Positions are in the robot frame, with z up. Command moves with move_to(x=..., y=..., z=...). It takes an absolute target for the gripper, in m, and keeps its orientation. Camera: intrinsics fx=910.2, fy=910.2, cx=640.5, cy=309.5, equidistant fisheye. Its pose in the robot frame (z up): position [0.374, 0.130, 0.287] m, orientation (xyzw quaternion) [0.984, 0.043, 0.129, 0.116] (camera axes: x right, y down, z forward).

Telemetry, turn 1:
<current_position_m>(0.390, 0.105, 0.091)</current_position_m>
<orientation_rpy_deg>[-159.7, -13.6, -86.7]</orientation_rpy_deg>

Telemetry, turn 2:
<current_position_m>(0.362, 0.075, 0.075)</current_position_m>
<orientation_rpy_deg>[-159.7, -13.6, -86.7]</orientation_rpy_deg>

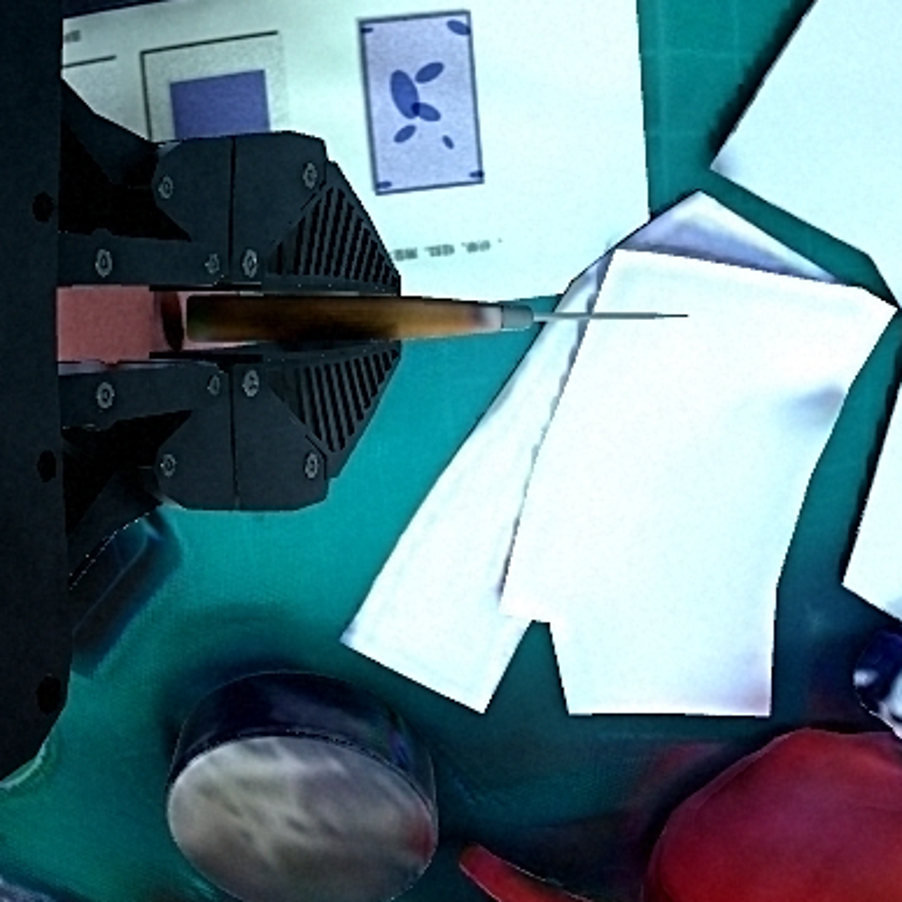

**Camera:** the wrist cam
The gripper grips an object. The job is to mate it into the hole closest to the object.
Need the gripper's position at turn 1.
(0.390, 0.105, 0.091)

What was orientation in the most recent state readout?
[-159.7, -13.6, -86.7]

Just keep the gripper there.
move_to(x=0.362, y=0.075, z=0.075)
